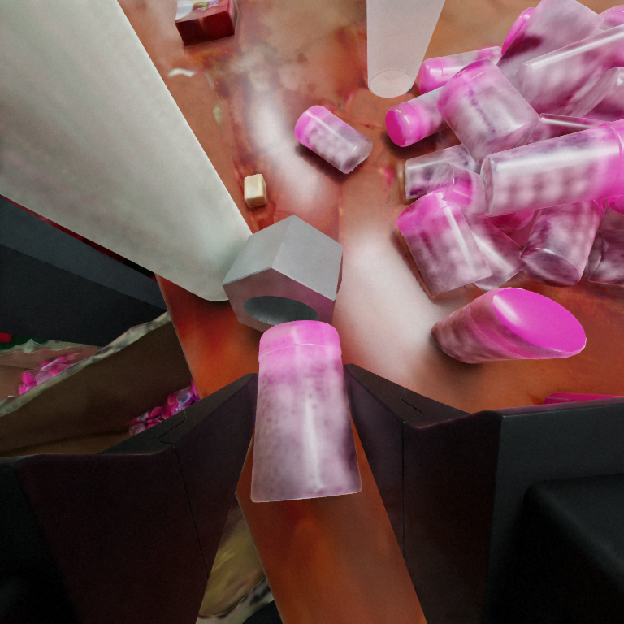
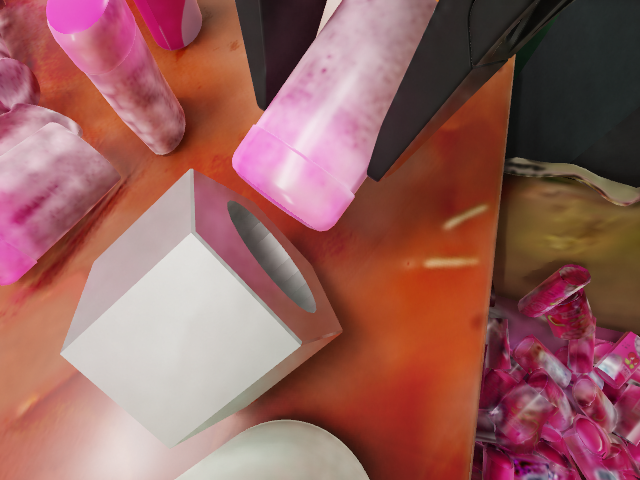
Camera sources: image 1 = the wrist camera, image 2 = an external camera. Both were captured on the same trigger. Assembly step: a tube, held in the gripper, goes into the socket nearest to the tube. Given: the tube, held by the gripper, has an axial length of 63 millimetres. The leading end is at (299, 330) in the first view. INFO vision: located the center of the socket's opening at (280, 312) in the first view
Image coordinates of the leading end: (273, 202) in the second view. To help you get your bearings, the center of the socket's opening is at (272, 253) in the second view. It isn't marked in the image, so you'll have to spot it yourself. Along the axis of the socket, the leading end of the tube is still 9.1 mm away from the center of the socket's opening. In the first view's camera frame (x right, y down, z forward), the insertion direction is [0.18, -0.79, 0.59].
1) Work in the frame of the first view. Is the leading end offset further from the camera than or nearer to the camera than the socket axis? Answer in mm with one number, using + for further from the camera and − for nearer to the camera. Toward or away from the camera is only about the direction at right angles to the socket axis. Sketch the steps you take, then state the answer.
The first view: leading end at (299, 330), socket at (280, 312)
The second view: leading end at (273, 202), socket at (272, 253)
Let g be the gap along the axis, d the offset away from the first view's camera, and s the offset to the right in the first view
s ≈ 11.6 mm
In the first view it looks 5.5 mm out along the axis: 0.83 g + 0.56 d - 0.03 s = 5.5
In the second view it looks -11.0 mm across the axis (down is positive): 0.62 d - 0.79 s = -11.0
Solving: g = 9.0 mm, d = -3.0 mm
So: -3.0
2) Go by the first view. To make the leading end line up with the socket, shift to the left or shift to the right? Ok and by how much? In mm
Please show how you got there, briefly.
Leading end at (299, 330), socket at (280, 312)
Gap along the axis ≈ 9.1 mm
Pushed straight in, it lands at (302, 315)
Its miss has a component of 22.5 px to the right
Scale that way ≈ 1.94 px/mm
Offset = 22.5 / 1.94 = 11.6 mm
So: left, 11.6 mm
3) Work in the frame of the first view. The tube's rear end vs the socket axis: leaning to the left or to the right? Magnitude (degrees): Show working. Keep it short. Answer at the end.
Leading end at (299, 330)
50 mm back along its center line: (304, 449)
If it were straight, that would be at (269, 447)
The difference has a component of 33.3 px to the right
At about 2.79 px/mm, that's 33.3 / 2.79 = 11.9 mm
Its rear end leans asin(11.9 / 50) = 14° that way, so its leading end points to the left
So: right, 14 deg
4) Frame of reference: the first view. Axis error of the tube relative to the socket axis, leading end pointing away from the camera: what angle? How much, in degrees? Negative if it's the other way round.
4
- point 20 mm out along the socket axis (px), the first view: (269, 346)
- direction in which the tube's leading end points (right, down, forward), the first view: [-0.08, -0.79, 0.61]
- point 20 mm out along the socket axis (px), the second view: (325, 207)
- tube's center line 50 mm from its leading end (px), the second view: (376, 55)
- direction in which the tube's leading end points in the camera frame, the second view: [-0.59, 0.81, 0.07]
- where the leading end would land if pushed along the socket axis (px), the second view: (250, 222)
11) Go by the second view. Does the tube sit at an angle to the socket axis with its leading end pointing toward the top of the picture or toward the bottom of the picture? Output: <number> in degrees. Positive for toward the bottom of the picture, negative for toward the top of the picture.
13
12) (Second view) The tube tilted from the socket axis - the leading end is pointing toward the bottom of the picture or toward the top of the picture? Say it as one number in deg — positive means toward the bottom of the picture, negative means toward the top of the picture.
13
